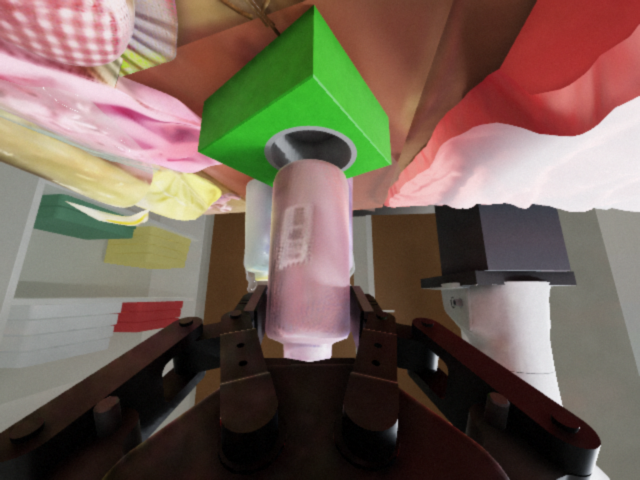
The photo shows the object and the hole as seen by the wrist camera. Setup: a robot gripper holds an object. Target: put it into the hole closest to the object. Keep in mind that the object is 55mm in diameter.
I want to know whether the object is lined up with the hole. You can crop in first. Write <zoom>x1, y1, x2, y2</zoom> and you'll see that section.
<zoom>60, 10, 440, 390</zoom>
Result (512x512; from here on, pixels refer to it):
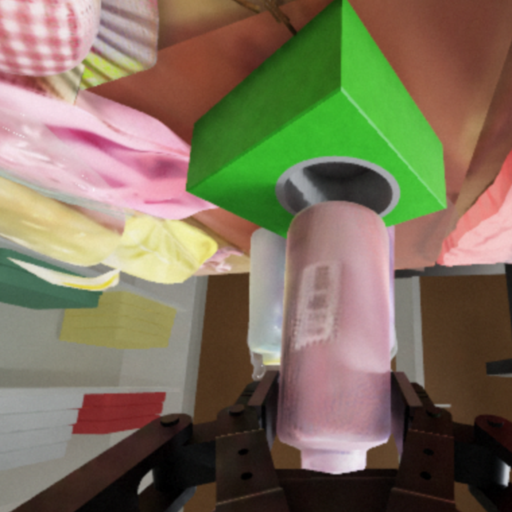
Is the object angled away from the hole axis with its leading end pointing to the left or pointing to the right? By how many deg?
0°
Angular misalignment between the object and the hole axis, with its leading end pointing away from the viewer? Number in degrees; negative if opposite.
11
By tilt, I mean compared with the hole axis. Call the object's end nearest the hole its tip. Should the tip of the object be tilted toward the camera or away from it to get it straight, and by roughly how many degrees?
Toward the camera, 11°
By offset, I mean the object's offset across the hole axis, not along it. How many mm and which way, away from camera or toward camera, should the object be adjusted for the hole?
13 mm toward the camera.
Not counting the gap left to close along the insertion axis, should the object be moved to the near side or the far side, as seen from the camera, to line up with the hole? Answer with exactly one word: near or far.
near
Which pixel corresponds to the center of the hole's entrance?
(338, 197)
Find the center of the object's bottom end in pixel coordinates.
(338, 232)
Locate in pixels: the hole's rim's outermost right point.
(392, 199)
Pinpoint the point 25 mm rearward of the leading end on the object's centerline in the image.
(337, 271)
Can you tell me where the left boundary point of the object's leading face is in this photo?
(290, 231)
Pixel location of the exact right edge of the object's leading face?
(385, 233)
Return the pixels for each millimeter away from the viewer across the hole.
1.1
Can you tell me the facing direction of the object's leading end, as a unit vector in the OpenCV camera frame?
[0.00, -0.92, 0.40]
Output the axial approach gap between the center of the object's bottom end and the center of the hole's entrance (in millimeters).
13 mm
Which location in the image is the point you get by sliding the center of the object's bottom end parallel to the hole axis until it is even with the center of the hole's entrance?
(338, 211)
